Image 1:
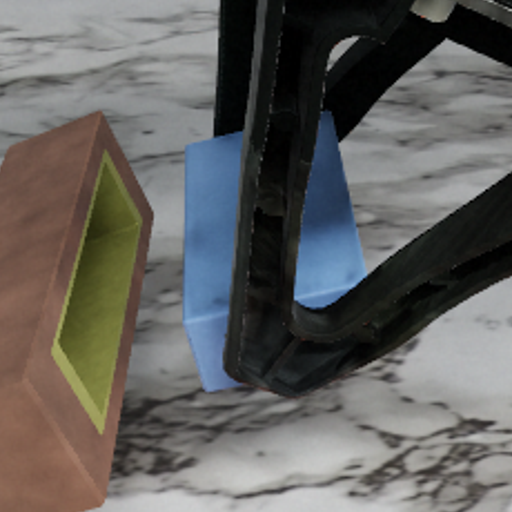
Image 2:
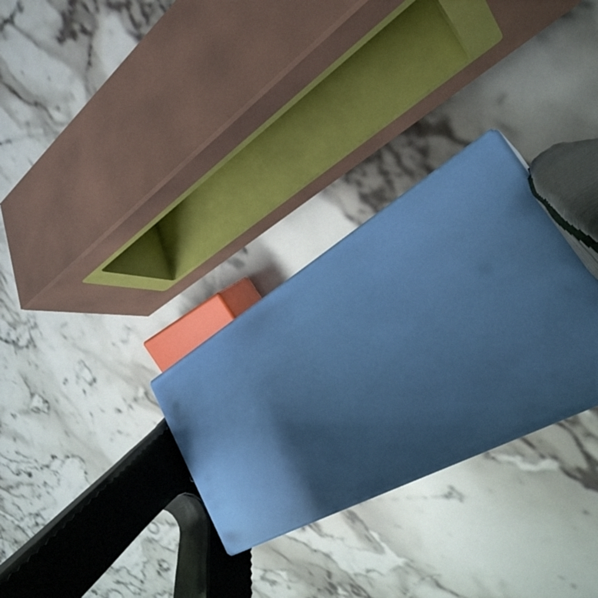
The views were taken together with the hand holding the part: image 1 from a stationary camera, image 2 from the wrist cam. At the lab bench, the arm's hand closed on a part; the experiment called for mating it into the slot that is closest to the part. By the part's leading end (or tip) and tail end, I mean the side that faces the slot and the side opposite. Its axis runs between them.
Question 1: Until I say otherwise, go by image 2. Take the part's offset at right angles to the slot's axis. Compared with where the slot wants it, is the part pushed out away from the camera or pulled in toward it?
Pushed out

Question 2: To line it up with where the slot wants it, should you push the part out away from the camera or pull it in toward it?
Pull in

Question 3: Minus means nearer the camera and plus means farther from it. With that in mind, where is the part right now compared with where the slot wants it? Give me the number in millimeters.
+2.0 mm

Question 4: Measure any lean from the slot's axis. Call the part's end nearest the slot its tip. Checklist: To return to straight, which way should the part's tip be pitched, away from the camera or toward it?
The tip should be pitched 7° away from the camera.

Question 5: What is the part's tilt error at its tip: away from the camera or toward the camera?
The tip is off by 7° toward the camera.

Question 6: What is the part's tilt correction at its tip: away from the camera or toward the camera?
The tip needs 7° away from the camera.

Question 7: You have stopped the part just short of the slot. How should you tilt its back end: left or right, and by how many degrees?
Left, 7°
